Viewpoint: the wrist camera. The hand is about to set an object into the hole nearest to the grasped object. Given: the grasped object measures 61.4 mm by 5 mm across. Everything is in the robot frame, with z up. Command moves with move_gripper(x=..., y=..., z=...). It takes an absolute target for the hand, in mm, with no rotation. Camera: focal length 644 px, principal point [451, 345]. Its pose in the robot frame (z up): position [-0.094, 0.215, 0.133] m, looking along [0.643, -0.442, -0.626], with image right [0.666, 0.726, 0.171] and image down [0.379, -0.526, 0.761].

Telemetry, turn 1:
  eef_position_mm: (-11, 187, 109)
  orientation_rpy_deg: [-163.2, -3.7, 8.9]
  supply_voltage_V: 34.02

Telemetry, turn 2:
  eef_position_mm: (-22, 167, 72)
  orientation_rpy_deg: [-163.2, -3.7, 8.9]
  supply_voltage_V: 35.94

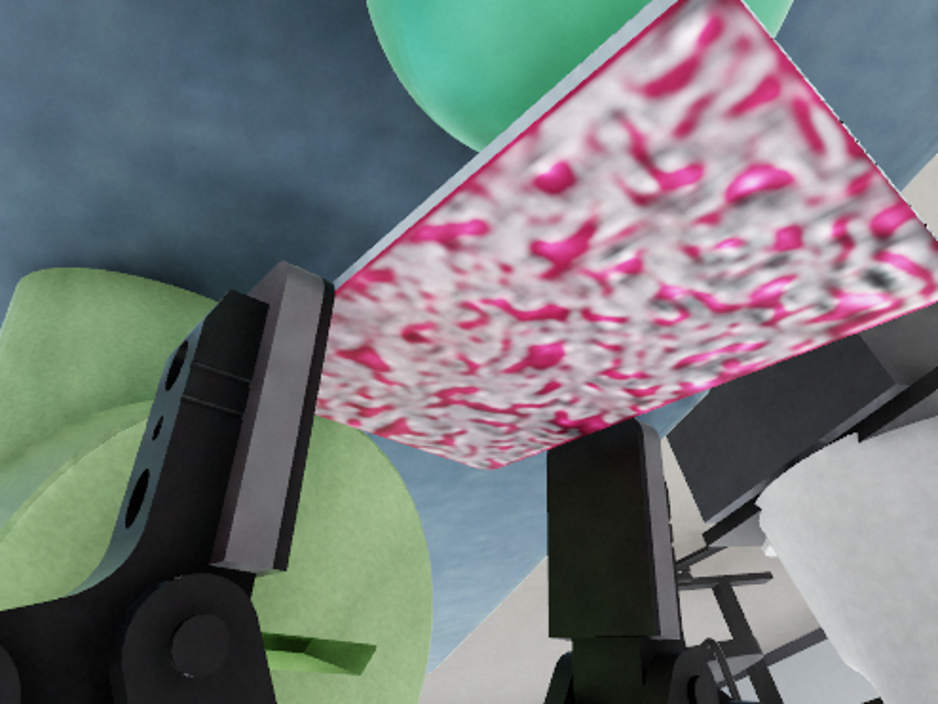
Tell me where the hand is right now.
(-22, 167, 72)

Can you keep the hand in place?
move_gripper(x=-22, y=167, z=72)

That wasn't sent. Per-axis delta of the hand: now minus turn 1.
(-11, -20, -37)

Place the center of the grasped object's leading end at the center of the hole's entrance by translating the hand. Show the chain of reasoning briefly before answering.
Now at (-22, 167, 72)
Move by (-1, -38, 29)
x: -22 - 1 = -23
y: 167 - 38 = 129
z: 72 + 29 = 101
So: move_gripper(x=-23, y=129, z=101)

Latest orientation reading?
[-163.2, -3.7, 8.9]
